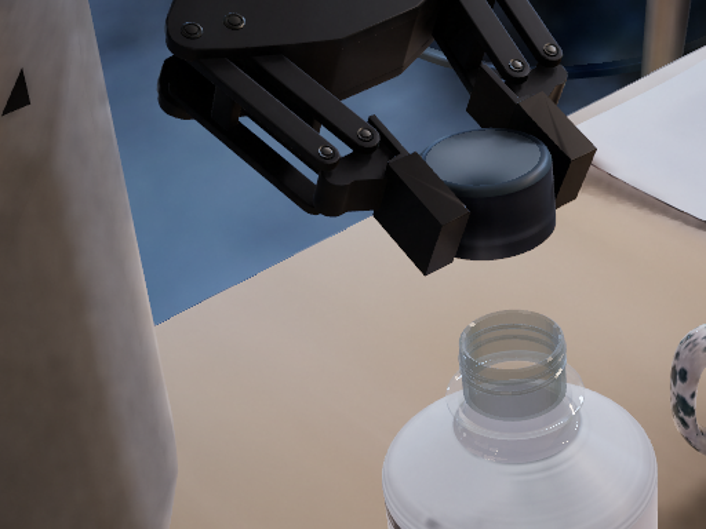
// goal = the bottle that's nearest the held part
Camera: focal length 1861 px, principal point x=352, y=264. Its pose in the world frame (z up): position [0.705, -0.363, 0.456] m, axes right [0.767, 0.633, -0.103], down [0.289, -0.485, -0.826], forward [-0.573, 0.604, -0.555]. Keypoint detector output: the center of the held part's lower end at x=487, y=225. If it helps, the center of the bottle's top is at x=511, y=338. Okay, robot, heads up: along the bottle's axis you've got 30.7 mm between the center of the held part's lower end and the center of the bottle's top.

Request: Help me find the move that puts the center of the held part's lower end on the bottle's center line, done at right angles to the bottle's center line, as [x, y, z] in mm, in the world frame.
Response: [3.8, 0.8, 0.0]
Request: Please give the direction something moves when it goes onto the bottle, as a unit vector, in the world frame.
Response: [0.00, 0.00, -1.00]
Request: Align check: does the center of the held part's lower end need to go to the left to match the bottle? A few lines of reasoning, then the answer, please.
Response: Lower end at x=487, y=225, bottle at x=511, y=338
Gap along the axis ≈ 30.7 mm
Pushed straight on, it lands at x=496, y=335
Its miss has a component of 14.9 px to the left
Scale that way ≈ 4.29 px/mm
Offset = 14.9 / 4.29 = 3.5 mm
Answer: no
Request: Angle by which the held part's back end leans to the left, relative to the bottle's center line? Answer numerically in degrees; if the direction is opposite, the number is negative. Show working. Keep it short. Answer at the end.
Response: Lower end at x=487, y=225
10 mm back along its center line: x=485, y=187
If it were straight, that would be at x=484, y=188
The difference has a component of 0.1 px to the right
At about 4.51 px/mm, that's 0.1 / 4.51 = 0.0 mm
Its back end leans asin(0.0 / 10) = 0° that way
Answer: 0
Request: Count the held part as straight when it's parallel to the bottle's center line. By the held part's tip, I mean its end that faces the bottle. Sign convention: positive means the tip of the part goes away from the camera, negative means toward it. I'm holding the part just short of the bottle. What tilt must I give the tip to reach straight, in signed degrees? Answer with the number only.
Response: 2
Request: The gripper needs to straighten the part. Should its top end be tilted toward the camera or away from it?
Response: toward
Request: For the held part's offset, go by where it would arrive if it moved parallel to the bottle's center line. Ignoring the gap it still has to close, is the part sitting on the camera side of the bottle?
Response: No
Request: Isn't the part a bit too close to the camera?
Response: No
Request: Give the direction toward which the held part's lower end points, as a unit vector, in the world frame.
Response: [0.02, -0.03, -1.00]
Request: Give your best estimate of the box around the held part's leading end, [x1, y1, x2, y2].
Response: [419, 192, 556, 261]
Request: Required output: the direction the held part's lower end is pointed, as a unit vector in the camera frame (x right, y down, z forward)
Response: [0.10, 0.85, 0.52]
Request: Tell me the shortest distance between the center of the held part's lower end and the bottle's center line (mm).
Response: 3.9
